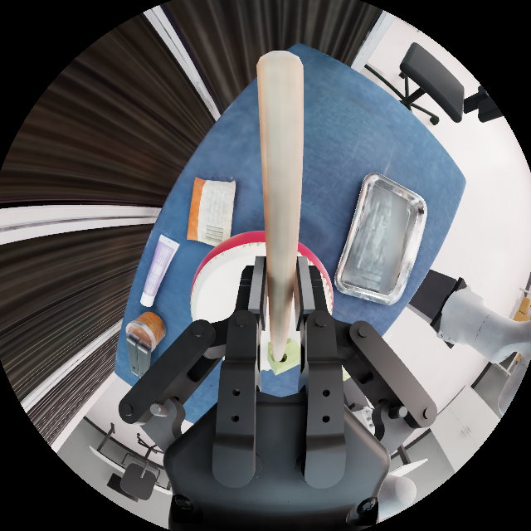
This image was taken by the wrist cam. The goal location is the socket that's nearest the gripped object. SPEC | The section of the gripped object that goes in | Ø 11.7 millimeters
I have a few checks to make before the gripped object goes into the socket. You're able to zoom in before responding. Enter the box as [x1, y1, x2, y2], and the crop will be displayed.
[230, 320, 330, 420]
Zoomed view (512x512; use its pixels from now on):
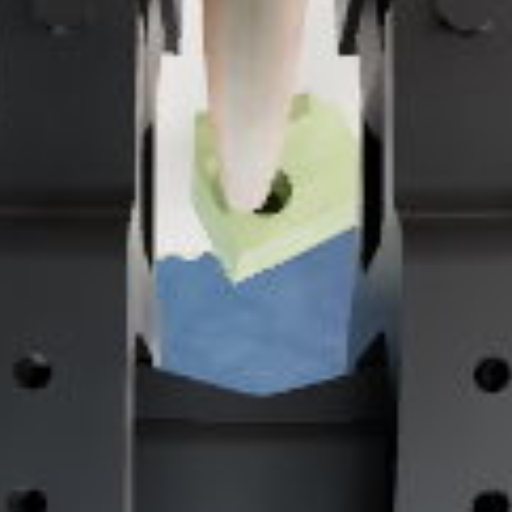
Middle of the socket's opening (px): (264, 189)
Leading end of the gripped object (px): (245, 193)
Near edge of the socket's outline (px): (257, 215)
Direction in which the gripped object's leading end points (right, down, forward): [0.04, 0.73, 0.68]
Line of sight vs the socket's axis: 18 degrees
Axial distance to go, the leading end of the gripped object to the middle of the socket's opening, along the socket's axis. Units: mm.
Can't tell exactly at this size: about 0 to 18 mm. A closer look would help.
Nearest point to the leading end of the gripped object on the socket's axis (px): (265, 185)
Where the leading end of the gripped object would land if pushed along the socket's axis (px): (244, 197)
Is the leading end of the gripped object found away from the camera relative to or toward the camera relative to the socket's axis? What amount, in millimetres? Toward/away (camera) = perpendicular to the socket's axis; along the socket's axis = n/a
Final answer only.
Toward, 3 mm
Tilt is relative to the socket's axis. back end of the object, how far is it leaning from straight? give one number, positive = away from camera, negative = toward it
+2°
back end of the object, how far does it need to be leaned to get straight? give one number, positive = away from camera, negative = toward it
-2°
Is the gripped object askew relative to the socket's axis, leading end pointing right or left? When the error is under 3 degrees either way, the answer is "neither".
Right
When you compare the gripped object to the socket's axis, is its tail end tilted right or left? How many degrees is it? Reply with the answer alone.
Left, 4 degrees
